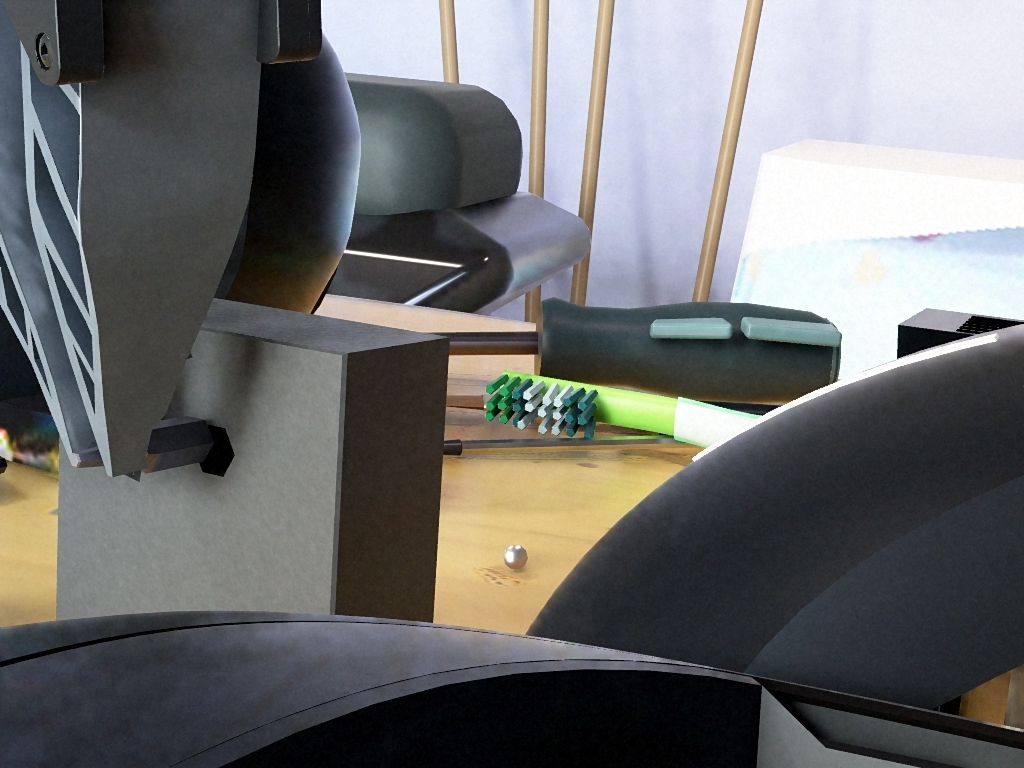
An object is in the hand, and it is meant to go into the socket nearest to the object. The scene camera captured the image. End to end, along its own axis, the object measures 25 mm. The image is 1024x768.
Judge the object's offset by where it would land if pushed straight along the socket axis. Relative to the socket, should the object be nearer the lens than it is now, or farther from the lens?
Nearer
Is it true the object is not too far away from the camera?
No
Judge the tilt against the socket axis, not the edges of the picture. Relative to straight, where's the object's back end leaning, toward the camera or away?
It's leaning toward the camera.
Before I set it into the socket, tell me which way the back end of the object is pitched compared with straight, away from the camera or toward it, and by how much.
Toward the camera by 2°
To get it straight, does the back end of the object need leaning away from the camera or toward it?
Away from the camera
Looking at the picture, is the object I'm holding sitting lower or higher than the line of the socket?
higher
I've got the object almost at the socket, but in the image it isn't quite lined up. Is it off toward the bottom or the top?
top
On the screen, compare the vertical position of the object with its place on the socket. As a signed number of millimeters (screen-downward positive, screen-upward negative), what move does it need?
+2.2 mm
